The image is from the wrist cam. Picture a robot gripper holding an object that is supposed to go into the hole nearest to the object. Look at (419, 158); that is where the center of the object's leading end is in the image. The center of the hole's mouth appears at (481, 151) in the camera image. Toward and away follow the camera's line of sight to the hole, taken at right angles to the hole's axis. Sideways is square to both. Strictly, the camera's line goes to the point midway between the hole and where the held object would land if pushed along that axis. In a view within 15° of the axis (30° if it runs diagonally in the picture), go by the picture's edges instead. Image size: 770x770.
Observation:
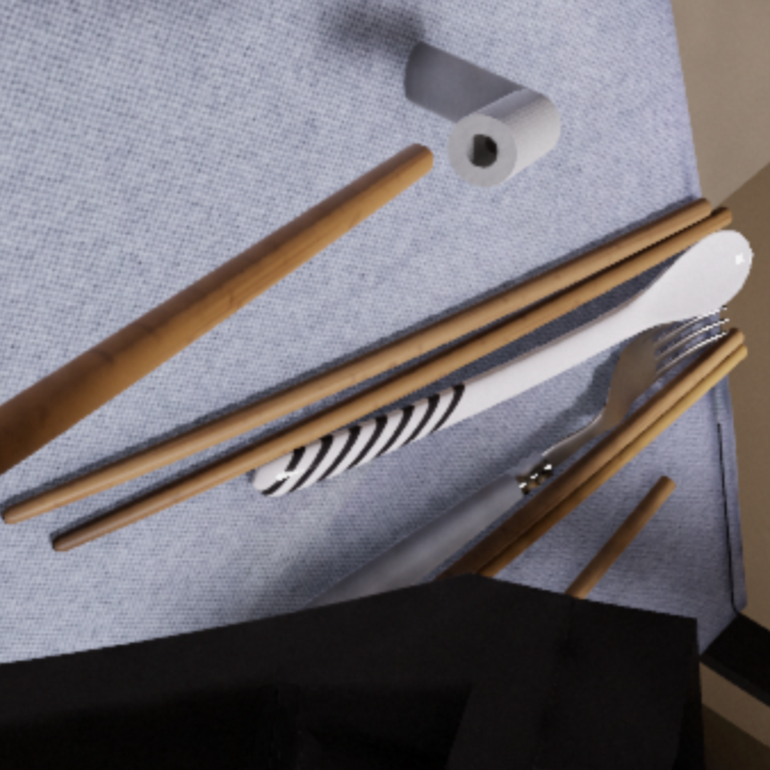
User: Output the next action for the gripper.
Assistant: Tilt the object's rear end 3 degrees up in the image and 2 degrees away from the camera, pivoting on its leading end. Move the object 4.9 mm down in the image. Then slide it straight in.
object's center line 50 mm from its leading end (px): (315, 229)
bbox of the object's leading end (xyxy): [404, 142, 434, 174]
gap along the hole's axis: 28.6 mm
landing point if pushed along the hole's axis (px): (472, 130)
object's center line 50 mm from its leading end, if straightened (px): (299, 222)
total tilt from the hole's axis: 4 degrees
